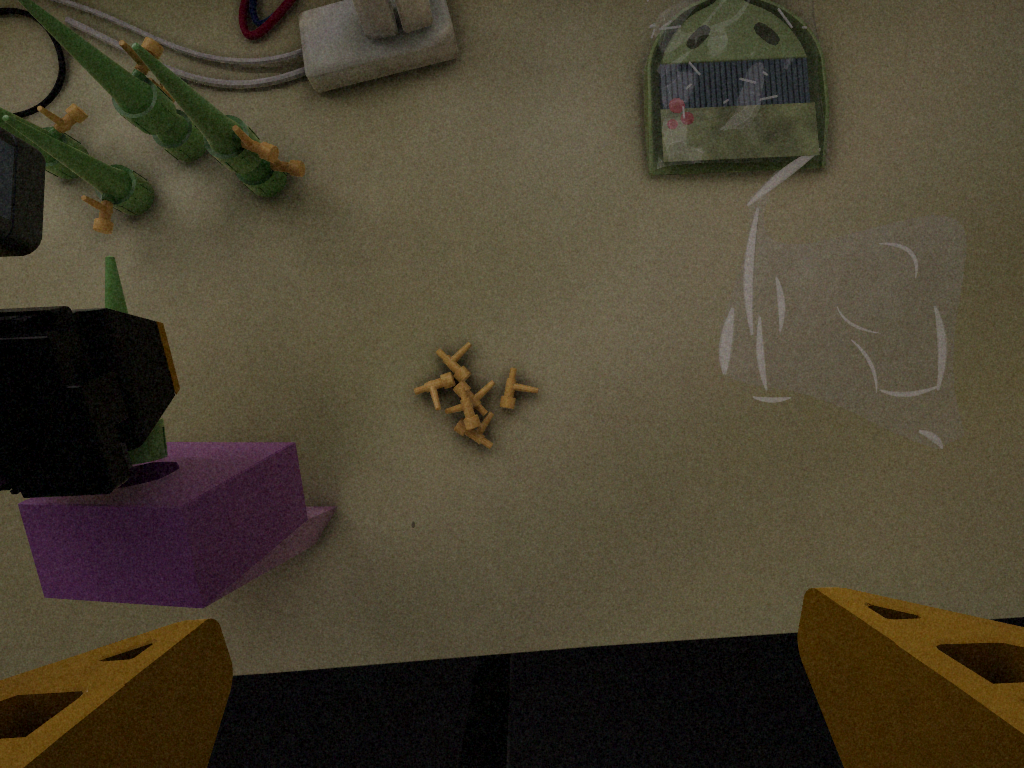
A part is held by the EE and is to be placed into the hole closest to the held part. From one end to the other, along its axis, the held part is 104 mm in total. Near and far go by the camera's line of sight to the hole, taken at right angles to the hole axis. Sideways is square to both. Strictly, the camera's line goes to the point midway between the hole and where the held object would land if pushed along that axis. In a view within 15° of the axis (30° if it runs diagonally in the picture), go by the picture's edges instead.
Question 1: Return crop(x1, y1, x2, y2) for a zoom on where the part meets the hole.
crop(0, 240, 300, 540)
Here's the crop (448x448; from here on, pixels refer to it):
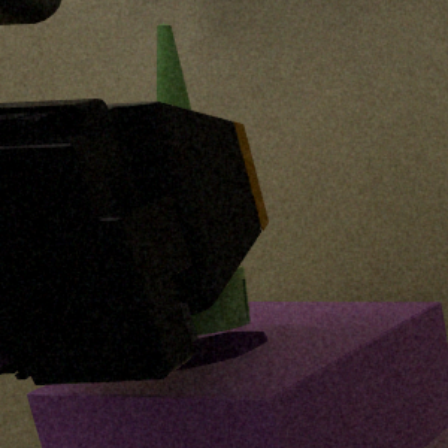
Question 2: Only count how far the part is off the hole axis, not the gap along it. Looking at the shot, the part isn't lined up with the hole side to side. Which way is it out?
Left
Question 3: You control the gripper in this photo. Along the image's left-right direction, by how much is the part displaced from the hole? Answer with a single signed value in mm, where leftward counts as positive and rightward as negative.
+1.2 mm
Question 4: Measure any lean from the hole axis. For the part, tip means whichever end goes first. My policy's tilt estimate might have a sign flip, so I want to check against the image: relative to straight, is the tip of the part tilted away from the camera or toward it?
The tip is tilted toward the camera.
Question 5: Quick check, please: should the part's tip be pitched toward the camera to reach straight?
No
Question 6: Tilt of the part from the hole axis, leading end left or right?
Left
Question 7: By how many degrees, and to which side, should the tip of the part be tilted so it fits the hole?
5.2° to the right
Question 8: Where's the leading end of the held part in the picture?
(199, 329)
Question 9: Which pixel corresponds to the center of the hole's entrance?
(208, 349)
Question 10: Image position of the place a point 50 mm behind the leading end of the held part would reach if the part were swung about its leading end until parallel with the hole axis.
(166, 186)
